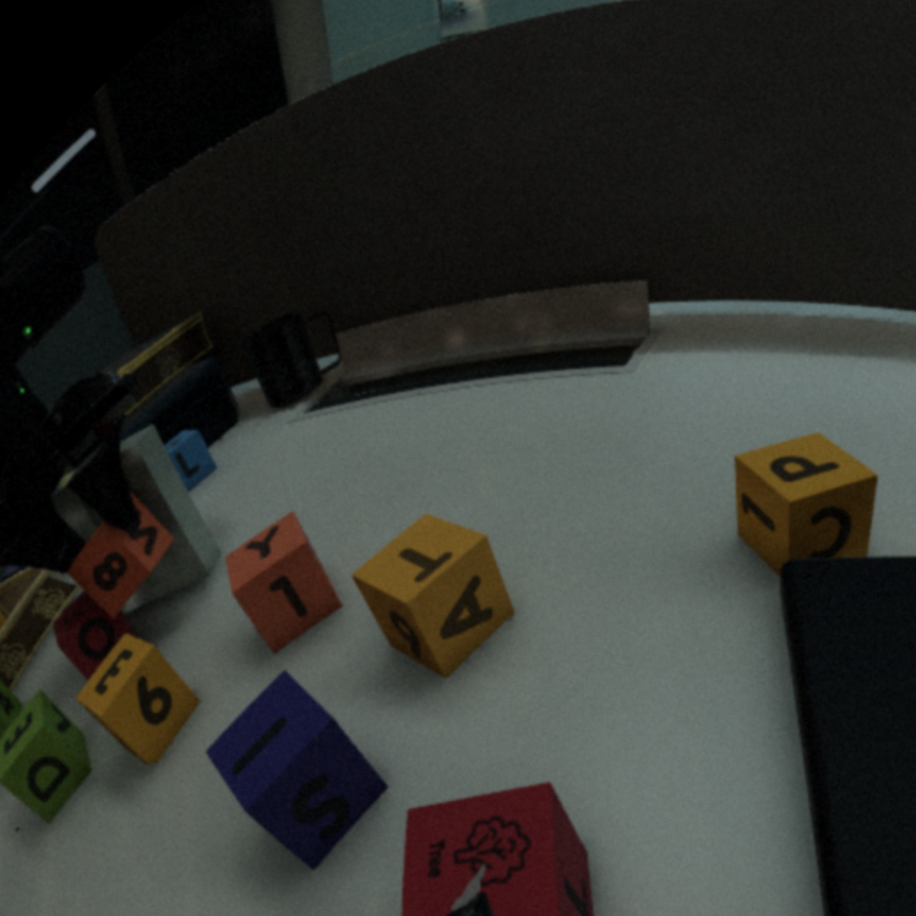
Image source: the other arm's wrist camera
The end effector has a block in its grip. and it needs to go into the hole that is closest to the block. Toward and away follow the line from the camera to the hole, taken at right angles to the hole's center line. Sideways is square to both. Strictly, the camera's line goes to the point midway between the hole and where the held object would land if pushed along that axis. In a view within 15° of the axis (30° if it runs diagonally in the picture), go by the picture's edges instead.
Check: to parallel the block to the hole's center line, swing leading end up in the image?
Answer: Yes

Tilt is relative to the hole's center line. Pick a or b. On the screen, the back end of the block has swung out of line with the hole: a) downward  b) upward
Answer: b

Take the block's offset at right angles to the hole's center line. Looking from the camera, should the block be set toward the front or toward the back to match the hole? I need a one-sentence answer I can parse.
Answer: It should be set toward the back.

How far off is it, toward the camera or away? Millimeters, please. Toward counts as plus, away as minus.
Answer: +8.6 mm

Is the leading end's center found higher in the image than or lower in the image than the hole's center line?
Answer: Lower

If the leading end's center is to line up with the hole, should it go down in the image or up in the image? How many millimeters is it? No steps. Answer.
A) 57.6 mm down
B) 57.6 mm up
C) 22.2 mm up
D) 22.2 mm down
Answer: C

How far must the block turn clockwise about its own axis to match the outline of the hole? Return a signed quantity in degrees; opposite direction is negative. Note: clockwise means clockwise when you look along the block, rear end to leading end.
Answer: +19

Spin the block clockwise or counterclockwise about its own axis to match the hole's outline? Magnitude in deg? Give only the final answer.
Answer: Clockwise, 19°

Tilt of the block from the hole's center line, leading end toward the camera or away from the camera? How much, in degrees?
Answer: Away, 11°

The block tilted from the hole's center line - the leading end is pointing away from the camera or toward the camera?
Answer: Away

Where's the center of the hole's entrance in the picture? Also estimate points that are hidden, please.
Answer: [117, 514]

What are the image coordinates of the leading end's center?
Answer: [133, 538]

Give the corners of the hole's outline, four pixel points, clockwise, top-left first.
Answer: [79, 500], [124, 474], [155, 529], [111, 551]

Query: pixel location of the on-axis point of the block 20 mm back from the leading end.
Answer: [123, 551]

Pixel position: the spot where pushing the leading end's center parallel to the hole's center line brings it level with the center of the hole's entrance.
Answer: [142, 524]

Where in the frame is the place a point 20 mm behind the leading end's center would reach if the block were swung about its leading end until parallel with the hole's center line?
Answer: [122, 556]
